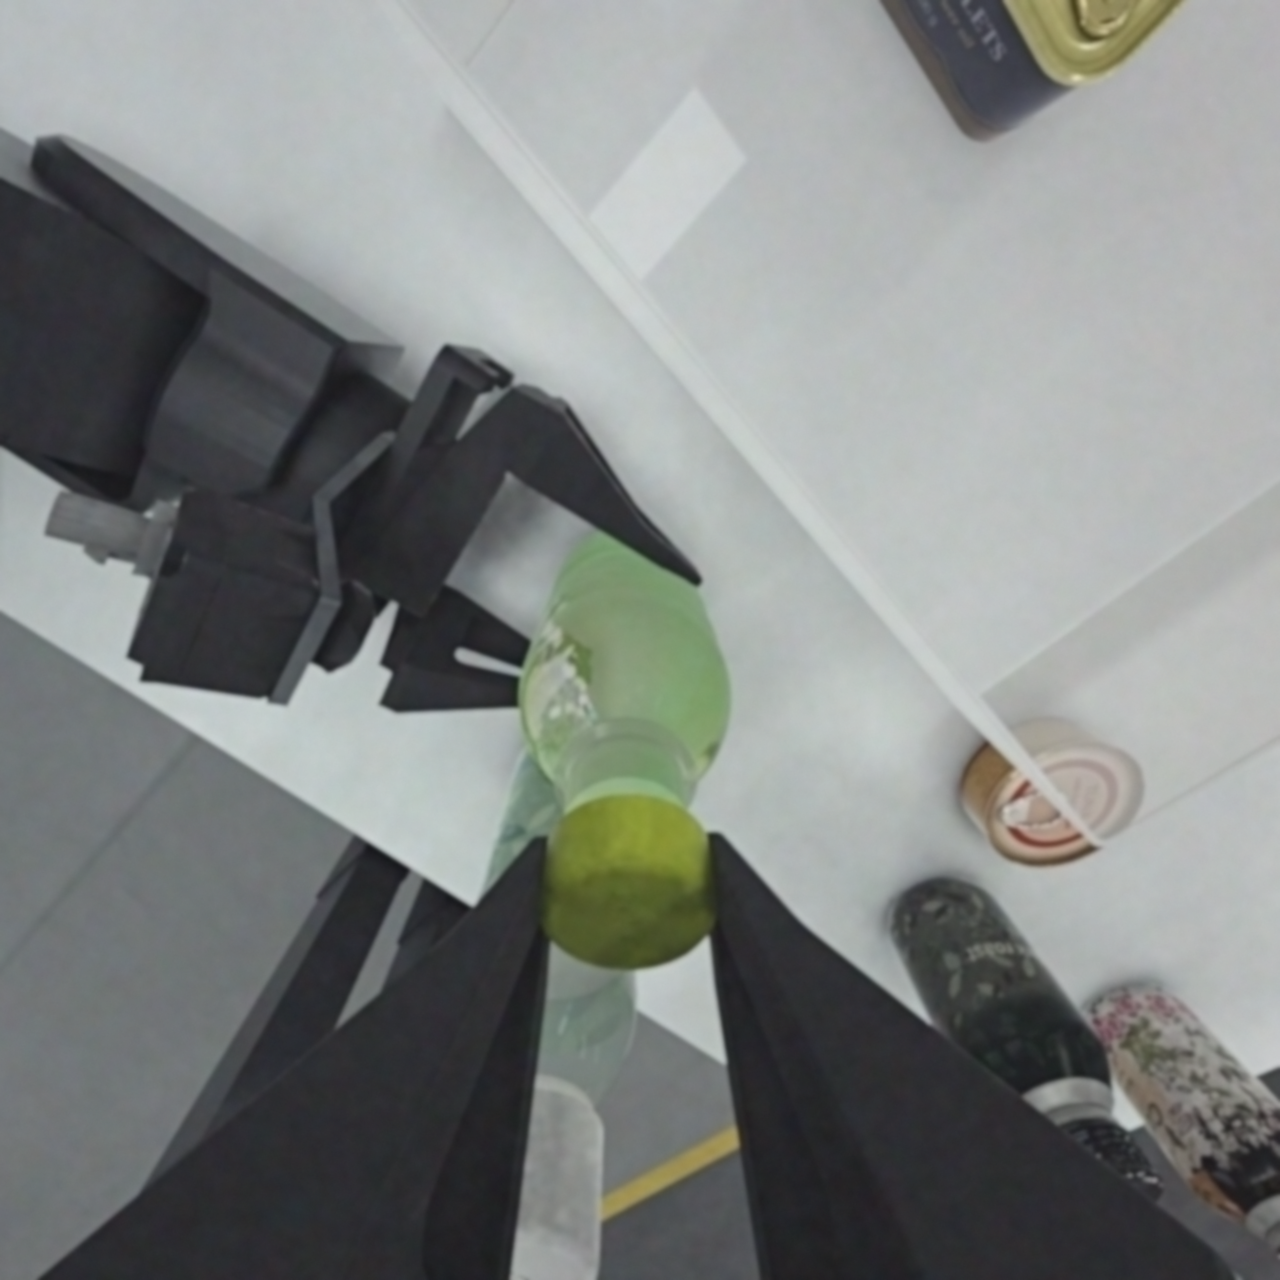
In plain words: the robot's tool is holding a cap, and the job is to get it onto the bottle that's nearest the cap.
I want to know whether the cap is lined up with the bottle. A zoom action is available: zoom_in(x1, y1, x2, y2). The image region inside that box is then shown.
zoom_in(530, 680, 790, 940)
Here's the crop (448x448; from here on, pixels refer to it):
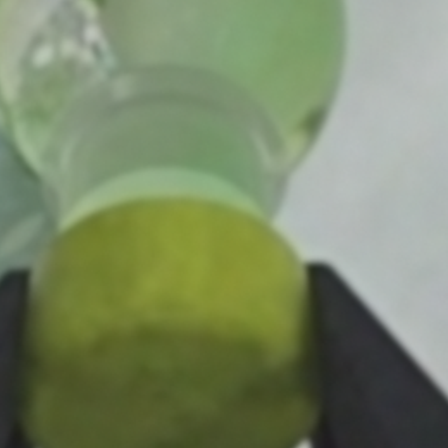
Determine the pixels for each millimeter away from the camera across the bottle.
6.8
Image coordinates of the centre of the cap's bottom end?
[169, 299]
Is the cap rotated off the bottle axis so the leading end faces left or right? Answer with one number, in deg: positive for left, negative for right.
-1
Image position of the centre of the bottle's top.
[166, 258]
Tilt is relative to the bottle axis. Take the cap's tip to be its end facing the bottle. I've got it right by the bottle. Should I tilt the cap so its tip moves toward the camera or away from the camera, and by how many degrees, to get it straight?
Tip away from the camera, 6°
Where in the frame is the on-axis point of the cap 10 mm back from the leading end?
[169, 382]
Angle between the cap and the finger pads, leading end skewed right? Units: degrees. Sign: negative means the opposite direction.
1
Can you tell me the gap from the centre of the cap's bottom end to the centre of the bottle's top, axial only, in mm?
8.2 mm
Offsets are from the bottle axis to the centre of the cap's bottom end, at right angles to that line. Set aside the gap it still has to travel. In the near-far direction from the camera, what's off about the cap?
It's too near the camera.
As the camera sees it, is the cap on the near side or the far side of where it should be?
the near side
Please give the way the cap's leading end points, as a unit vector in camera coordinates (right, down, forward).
[-0.02, -0.49, 0.87]
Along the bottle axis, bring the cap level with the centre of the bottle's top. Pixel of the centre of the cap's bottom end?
[168, 247]
